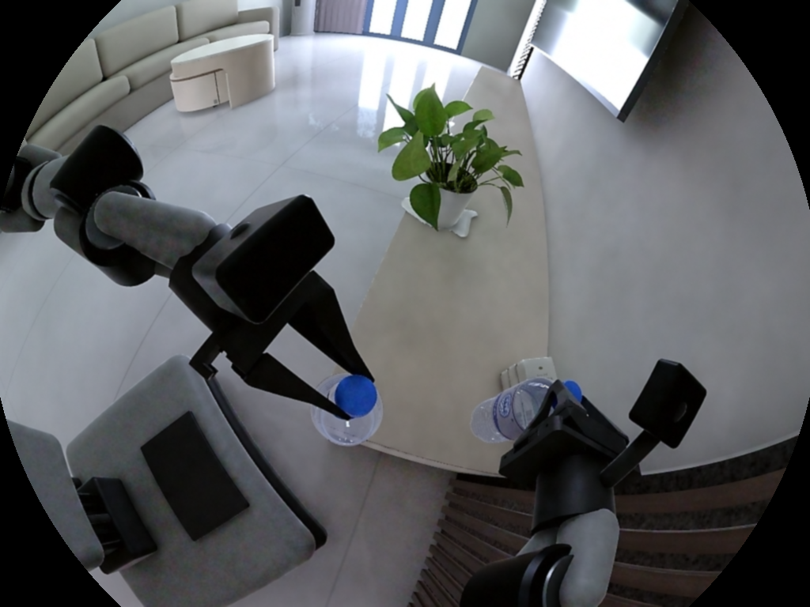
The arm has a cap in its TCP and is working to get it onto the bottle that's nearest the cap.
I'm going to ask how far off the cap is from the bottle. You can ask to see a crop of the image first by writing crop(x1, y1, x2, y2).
crop(310, 370, 410, 470)
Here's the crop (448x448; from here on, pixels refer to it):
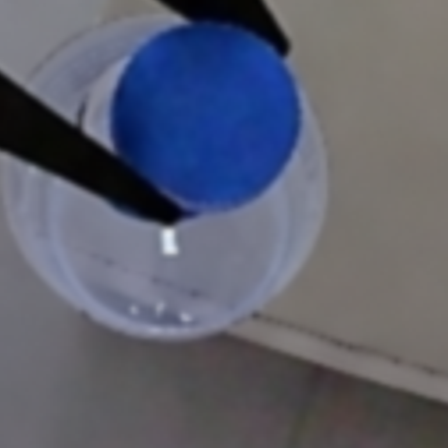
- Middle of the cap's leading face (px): (202, 122)
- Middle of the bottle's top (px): (160, 125)
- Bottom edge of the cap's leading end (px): (197, 213)
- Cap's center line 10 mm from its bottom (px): (207, 113)
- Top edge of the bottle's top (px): (165, 50)
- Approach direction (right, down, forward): [-0.18, 0.49, 0.85]
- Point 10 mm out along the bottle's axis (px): (159, 114)
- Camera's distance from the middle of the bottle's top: 21.4 cm
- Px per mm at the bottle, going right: 6.1
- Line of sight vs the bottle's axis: 10°
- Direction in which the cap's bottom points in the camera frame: [-0.24, 0.46, 0.86]
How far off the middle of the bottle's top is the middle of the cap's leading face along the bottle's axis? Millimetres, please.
Unclear when looking along the axis: about 0 to 17 mm. A side view would help.
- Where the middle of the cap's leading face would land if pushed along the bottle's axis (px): (201, 129)
